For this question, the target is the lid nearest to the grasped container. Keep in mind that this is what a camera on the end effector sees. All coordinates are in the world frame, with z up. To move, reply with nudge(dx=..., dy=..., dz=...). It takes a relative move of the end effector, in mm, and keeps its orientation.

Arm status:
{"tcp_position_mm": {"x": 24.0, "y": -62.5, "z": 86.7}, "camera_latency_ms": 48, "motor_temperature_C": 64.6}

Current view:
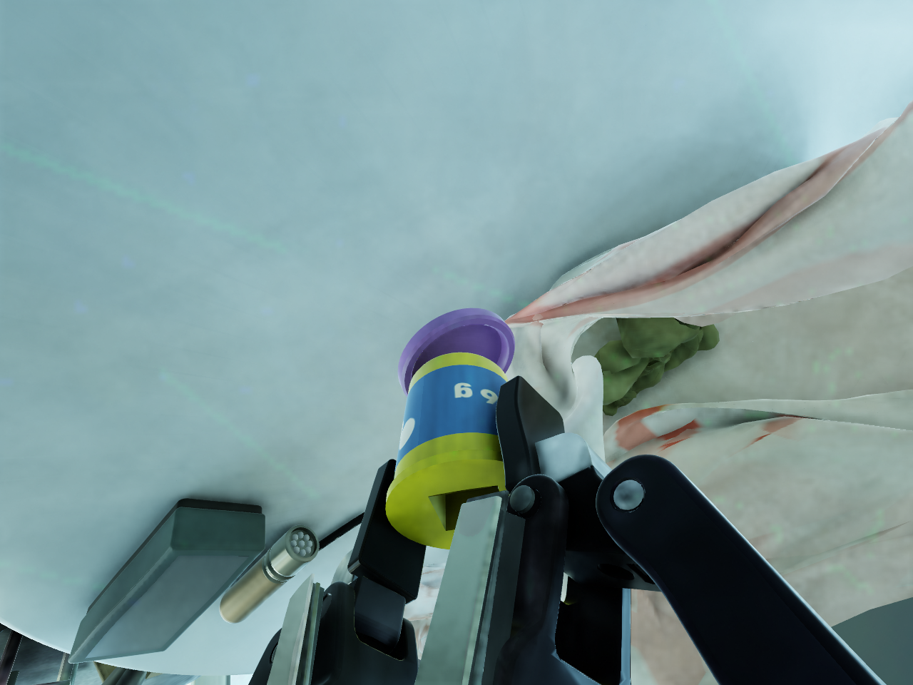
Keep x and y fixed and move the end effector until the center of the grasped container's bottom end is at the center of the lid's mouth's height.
nudge(dx=0.0, dy=0.0, dz=-13.2)
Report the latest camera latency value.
48 ms
